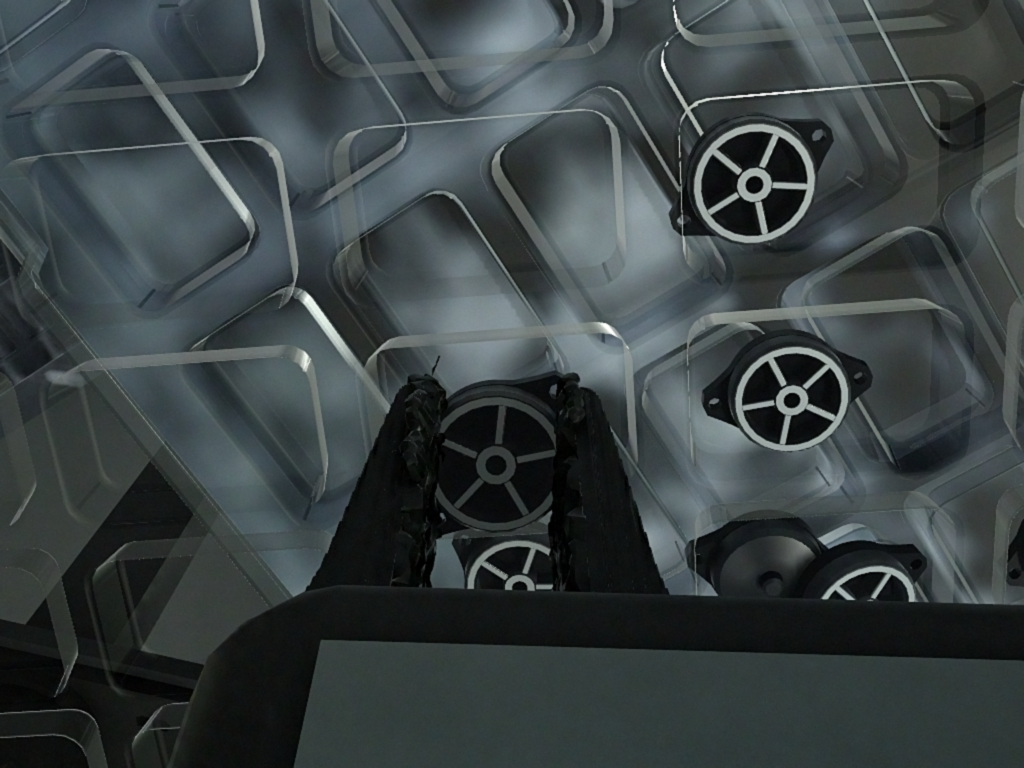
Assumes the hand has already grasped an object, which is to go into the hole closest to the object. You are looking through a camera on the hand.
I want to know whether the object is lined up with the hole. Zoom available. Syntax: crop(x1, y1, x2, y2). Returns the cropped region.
crop(270, 140, 820, 690)
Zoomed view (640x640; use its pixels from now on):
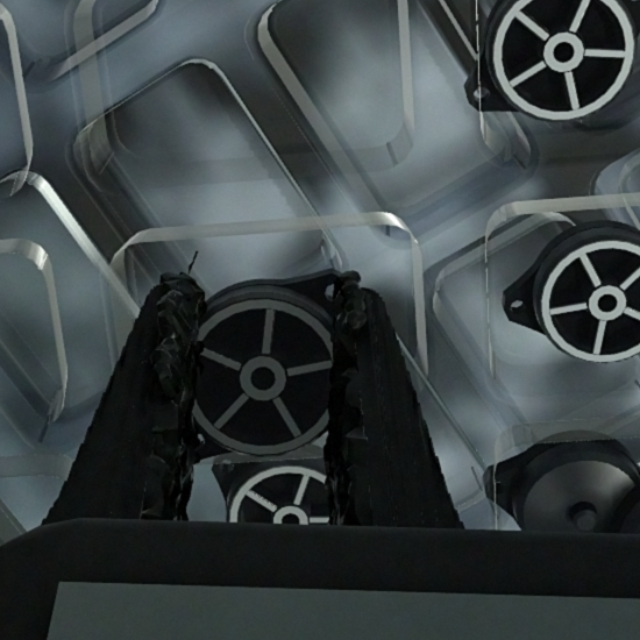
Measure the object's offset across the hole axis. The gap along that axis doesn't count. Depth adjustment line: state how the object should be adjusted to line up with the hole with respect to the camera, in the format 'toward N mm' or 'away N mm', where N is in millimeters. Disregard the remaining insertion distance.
away 7.6 mm
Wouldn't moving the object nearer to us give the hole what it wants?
No
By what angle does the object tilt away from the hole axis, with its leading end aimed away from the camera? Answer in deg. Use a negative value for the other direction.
7.9
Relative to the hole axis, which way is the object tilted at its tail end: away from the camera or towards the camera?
Towards
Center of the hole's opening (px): (269, 328)
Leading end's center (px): (264, 361)
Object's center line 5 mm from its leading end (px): (263, 374)
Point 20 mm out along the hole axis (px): (262, 391)
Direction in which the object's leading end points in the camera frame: [0.02, -0.22, 0.98]
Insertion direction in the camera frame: [0.03, -0.35, 0.94]
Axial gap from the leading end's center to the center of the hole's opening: 28.2 mm
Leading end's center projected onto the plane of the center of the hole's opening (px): (273, 274)
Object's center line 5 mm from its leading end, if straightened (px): (262, 380)
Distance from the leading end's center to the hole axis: 7.6 mm
